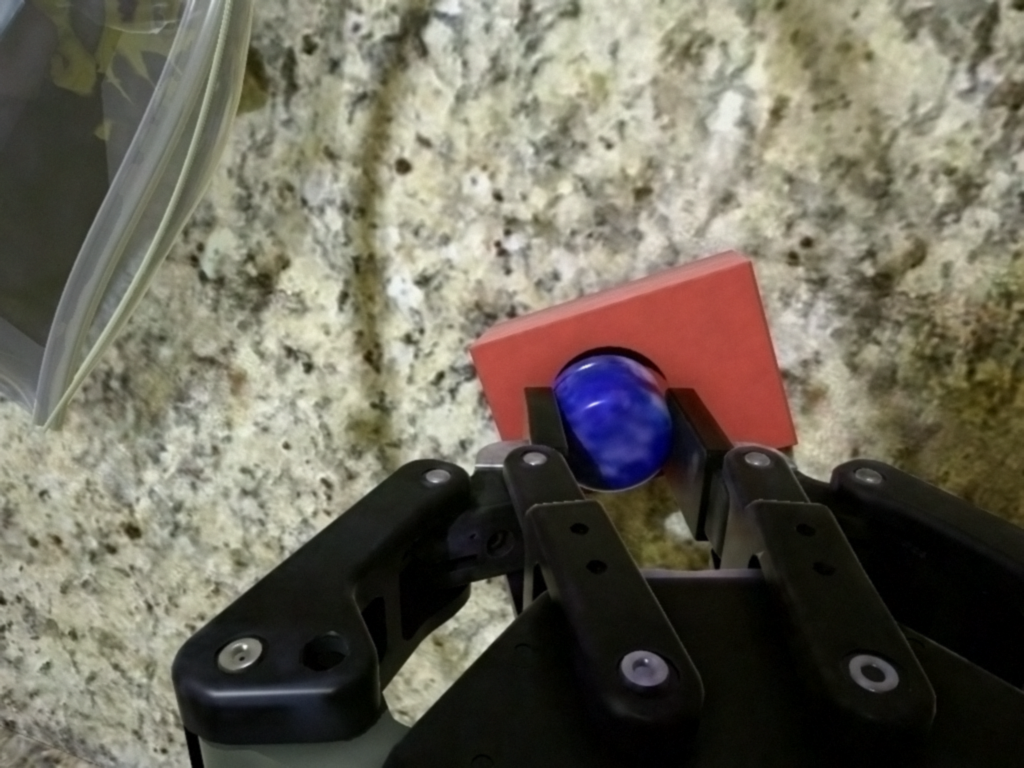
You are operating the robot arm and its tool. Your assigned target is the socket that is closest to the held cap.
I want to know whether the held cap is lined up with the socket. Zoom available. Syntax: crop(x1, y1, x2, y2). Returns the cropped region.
crop(490, 250, 760, 520)
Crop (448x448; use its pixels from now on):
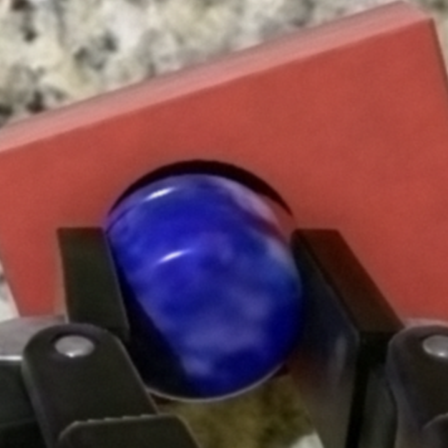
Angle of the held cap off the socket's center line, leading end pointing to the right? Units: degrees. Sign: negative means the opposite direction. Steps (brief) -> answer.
Leading end at (187, 258)
10 mm back along its center line: (196, 294)
If it were straight, that would be at (185, 279)
The difference has a component of 13.7 px to the right
At about 6.7 px/mm, that's 13.7 / 6.7 = 2.0 mm
Its tail end leans asin(2.0 / 10) = 12° that way, so its leading end points to the left
So: -12
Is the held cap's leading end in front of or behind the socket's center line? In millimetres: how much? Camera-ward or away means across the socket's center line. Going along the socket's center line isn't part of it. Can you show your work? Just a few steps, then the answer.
Leading end at (187, 258), socket at (199, 259)
Gap along the axis ≈ 9.9 mm
Pushed straight in, it lands at (190, 240)
Its miss has a component of 16.9 px toward the viewer
Scale that way ≈ 5.69 px/mm
Offset = 16.9 / 5.69 = 3.0 mm
So: In front, 3.0 mm
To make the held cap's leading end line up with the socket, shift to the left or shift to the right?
Right
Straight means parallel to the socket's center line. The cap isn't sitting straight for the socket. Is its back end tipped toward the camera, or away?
Away
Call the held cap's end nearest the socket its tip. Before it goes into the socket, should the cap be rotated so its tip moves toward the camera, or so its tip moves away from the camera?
It should be rotated so its tip moves away from the camera.
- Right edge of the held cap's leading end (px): (283, 260)
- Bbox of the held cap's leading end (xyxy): [91, 174, 284, 336]
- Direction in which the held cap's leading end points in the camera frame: [-0.02, -0.51, 0.86]
